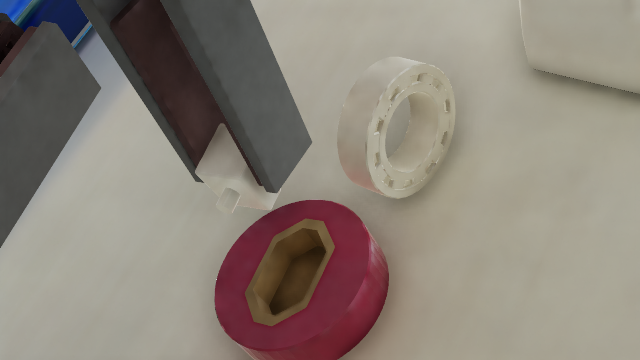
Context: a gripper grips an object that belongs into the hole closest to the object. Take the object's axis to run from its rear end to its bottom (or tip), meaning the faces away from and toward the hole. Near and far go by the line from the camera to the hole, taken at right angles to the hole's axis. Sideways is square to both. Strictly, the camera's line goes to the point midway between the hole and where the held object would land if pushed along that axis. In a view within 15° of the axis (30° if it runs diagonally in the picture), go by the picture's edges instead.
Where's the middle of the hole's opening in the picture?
(289,270)
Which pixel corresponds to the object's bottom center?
(260,183)
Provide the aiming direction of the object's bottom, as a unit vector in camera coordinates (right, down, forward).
[0.44, 0.53, 0.72]
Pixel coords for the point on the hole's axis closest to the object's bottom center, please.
(248,222)
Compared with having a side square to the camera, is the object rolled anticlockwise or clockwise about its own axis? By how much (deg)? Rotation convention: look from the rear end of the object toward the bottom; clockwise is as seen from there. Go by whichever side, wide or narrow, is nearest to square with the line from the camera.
Anticlockwise, 29.7°
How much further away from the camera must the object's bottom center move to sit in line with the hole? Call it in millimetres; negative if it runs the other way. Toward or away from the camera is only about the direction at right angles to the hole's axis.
-9.6
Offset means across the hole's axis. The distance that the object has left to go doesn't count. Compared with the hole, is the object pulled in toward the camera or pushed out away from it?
Pushed out
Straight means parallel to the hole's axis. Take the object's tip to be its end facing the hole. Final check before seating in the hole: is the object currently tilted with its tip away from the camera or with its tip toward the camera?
It is tilted with its tip 1.9° away from the camera.
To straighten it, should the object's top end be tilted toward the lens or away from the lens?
Away from the lens, 1.9 degrees.
